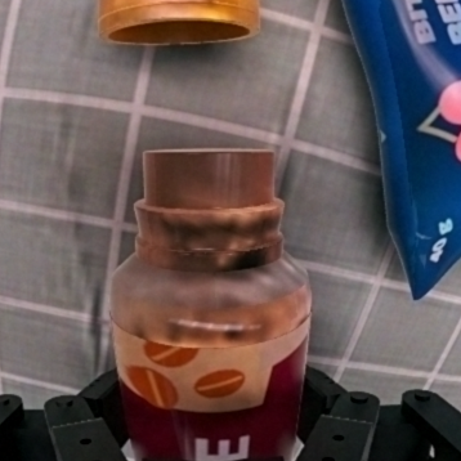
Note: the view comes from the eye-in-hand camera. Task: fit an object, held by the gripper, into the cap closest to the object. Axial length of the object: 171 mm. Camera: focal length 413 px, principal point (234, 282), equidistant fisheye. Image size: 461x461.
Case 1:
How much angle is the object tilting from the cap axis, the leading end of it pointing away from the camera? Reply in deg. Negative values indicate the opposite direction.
5

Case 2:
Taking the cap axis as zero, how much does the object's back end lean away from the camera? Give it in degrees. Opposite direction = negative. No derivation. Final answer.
-5

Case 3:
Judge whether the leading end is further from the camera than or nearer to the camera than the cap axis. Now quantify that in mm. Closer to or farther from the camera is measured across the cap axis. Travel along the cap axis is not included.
Further, 1.7 mm

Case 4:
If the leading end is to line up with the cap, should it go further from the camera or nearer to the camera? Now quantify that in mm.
Nearer, 1.7 mm
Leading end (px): (208, 149)
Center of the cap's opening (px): (179, 33)

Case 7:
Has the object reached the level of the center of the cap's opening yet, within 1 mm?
No
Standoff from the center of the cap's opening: 29.3 mm
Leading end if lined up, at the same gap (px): (181, 151)
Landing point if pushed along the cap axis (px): (207, 34)
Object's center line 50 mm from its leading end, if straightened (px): (213, 324)
